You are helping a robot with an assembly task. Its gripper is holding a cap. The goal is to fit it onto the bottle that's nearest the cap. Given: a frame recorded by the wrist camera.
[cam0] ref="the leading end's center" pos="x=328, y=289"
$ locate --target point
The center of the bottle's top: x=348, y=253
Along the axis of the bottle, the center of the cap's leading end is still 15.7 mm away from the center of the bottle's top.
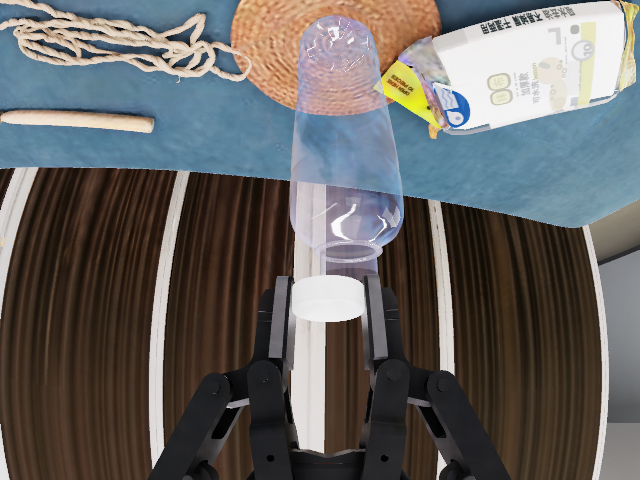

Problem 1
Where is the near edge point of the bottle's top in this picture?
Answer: x=349, y=242
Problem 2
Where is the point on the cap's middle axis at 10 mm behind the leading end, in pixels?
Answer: x=328, y=311
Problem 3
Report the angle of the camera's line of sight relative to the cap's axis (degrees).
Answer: 69°
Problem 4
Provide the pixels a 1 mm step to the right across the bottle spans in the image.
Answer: 2.2
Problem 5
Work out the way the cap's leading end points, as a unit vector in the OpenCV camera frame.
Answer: [0.00, -0.86, 0.51]
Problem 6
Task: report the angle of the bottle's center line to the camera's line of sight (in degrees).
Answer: 73°
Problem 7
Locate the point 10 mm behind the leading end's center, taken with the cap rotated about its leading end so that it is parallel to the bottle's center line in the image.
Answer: x=328, y=311
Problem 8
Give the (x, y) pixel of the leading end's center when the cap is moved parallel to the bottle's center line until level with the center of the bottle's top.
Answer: x=328, y=254
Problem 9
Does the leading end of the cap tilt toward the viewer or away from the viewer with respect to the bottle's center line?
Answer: Away
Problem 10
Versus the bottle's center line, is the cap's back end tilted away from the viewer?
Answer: No
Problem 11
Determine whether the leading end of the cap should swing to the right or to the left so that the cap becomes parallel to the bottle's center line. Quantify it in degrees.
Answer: Right, 1°
